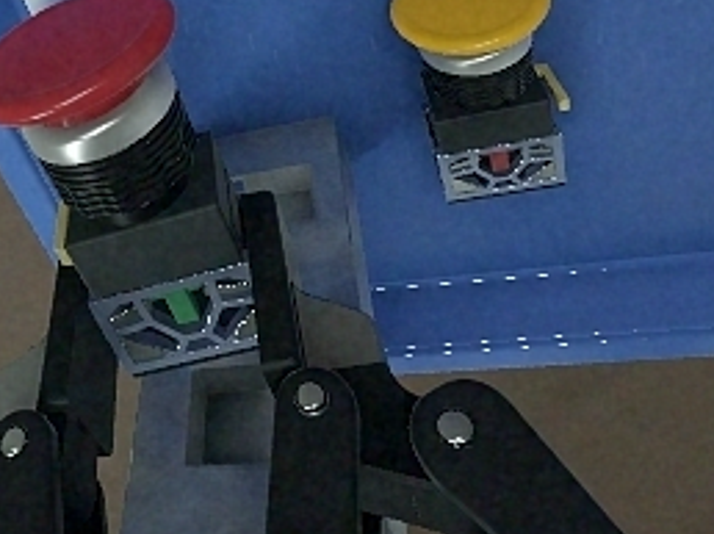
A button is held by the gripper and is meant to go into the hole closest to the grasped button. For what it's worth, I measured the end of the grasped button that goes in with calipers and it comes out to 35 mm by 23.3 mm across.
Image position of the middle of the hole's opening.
(258, 410)

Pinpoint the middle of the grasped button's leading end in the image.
(207, 319)

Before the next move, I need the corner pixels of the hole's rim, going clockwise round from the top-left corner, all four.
(192, 369), (328, 357), (337, 460), (184, 466)

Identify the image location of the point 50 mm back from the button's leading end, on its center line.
(122, 150)

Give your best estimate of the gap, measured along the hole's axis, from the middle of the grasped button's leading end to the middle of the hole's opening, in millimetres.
33.1 mm

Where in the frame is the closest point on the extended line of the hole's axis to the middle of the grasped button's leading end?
(213, 328)

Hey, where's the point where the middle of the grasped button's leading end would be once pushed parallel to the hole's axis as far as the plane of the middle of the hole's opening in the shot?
(252, 401)

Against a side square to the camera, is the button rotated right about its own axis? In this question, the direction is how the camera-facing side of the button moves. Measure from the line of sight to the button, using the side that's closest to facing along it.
no

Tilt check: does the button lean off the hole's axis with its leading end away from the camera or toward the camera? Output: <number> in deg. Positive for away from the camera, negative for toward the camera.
-2.8

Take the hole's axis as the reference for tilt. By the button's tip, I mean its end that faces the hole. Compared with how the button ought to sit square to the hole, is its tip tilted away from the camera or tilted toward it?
Toward it

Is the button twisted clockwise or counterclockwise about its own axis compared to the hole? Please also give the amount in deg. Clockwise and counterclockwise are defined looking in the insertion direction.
counterclockwise, 8.2°

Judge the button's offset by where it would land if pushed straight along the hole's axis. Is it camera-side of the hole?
No.

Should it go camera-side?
Yes.

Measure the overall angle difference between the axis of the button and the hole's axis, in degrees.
3.1°
